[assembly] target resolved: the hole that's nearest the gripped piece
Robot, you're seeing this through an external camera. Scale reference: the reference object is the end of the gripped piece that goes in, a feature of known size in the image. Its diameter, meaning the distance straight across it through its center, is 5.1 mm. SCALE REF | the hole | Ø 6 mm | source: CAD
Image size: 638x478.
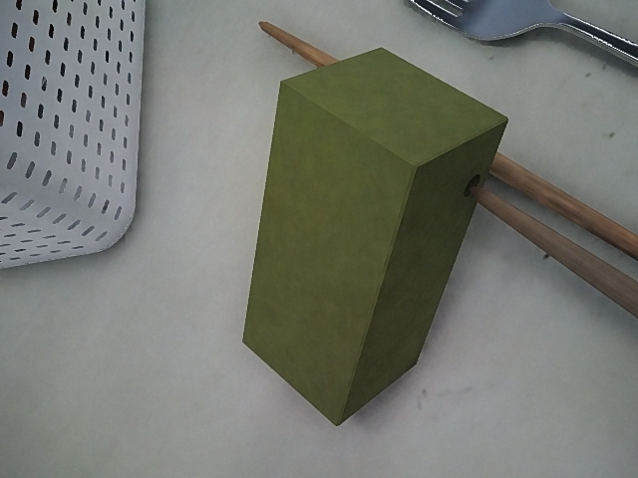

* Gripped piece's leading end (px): [471, 188]
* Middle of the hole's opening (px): [472, 185]
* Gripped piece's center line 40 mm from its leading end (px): [622, 289]
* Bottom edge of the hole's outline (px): [464, 196]
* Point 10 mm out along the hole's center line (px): [507, 207]
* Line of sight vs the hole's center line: 70°
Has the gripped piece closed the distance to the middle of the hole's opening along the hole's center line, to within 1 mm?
Yes
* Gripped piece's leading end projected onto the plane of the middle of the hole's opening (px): [470, 188]
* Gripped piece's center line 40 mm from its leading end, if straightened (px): [626, 285]
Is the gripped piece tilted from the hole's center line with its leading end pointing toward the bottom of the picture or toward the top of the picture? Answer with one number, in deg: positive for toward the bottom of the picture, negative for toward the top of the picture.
-1
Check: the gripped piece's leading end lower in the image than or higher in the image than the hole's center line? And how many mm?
Lower, 0.7 mm
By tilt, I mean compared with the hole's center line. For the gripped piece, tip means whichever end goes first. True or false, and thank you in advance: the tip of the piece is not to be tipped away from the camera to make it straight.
True
